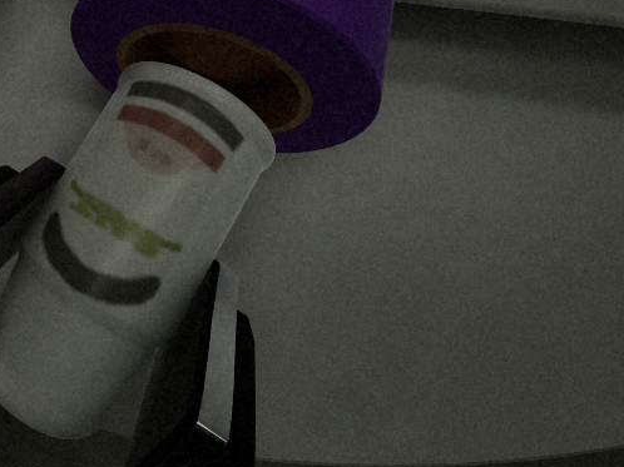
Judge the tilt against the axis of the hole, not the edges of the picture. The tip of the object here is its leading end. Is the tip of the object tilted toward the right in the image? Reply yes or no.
yes
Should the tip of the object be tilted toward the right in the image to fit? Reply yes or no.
no
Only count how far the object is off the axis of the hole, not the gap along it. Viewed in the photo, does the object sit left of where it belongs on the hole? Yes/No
Yes
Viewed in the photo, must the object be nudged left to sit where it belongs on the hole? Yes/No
No
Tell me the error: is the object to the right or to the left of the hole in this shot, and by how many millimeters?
To the left, 1 millimeter
